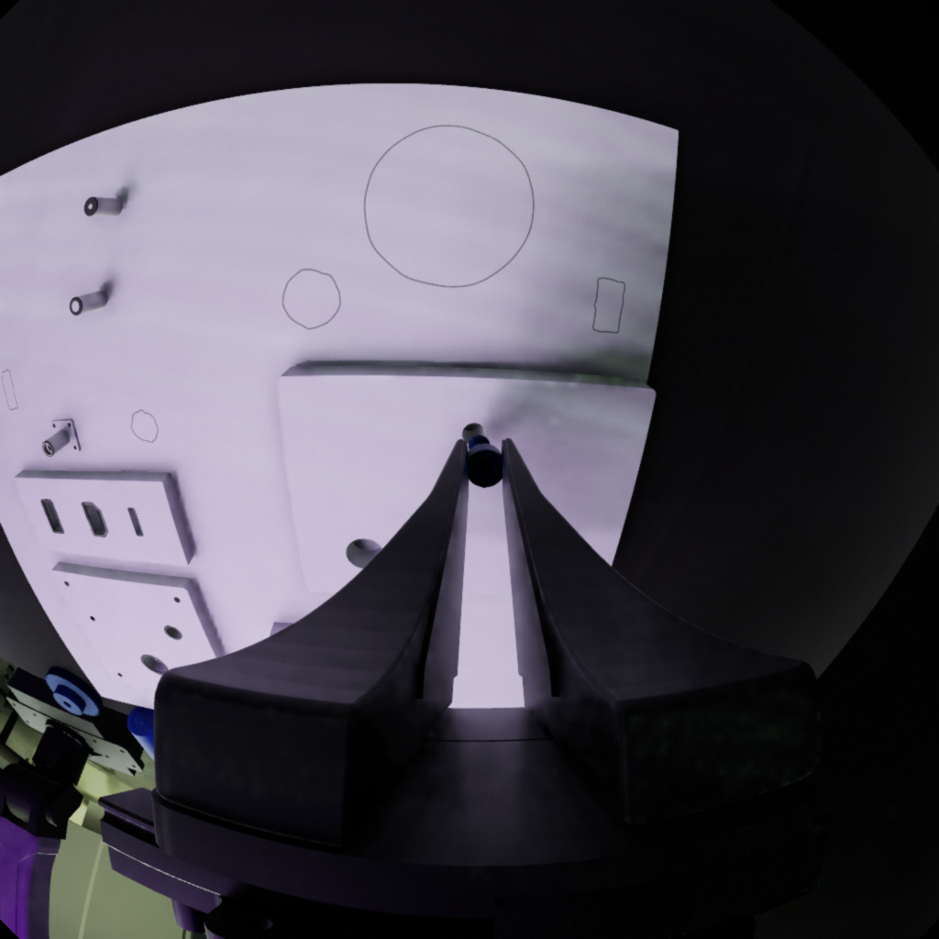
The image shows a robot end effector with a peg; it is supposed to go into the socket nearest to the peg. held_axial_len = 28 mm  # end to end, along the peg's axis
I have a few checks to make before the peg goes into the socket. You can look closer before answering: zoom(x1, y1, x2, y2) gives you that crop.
zoom(440, 390, 550, 500)
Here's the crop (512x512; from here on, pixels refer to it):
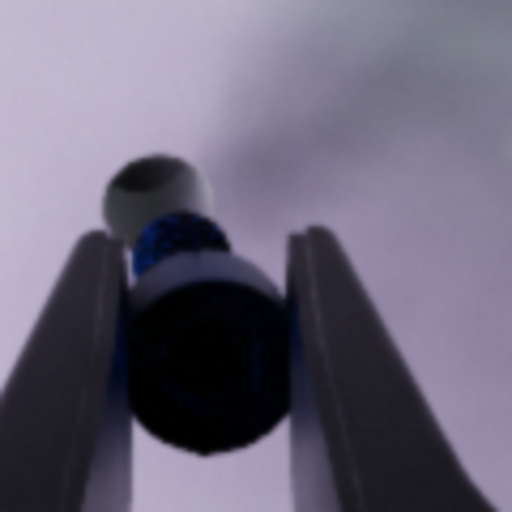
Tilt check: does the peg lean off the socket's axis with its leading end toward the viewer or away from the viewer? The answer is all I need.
away
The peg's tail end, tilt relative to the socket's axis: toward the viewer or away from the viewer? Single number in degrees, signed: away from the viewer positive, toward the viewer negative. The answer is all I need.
-9.8
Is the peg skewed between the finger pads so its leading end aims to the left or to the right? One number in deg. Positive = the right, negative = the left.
-4.7
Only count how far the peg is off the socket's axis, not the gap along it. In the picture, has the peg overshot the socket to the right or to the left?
It has overshot to the right.
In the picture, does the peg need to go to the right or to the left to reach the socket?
It needs to go to the left.
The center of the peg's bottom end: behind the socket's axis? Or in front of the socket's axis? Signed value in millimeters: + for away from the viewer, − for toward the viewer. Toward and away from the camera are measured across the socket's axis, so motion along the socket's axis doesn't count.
0.3
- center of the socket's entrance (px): (157, 206)
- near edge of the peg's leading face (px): (167, 211)
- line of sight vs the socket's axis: 24.1 degrees
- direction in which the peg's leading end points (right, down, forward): [-0.05, -0.31, 0.95]
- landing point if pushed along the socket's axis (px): (165, 207)
